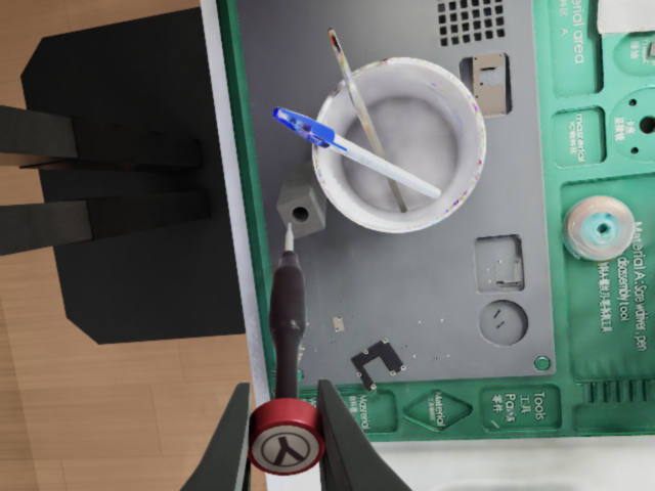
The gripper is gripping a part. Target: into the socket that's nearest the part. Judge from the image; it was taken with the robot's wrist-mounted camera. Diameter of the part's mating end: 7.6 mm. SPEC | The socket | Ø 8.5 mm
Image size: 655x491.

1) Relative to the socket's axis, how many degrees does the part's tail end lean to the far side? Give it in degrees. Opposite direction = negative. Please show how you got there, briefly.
Leading end at [289, 223]
50 mm back along its center line: [288, 276]
If it were straight, that would be at [277, 277]
The difference has a component of 3.0 px to the near side
At about 2.24 px/mm, that's 3.0 / 2.24 = 1.3 mm
Its tail end leans asin(1.3 / 50) = 1° that way, so its leading end points to the far side
Answer: -1
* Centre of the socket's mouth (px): [300, 214]
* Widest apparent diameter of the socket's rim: 17 px
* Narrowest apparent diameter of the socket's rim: 16 px
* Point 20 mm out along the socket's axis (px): [297, 232]
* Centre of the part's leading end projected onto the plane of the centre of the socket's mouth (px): [291, 213]
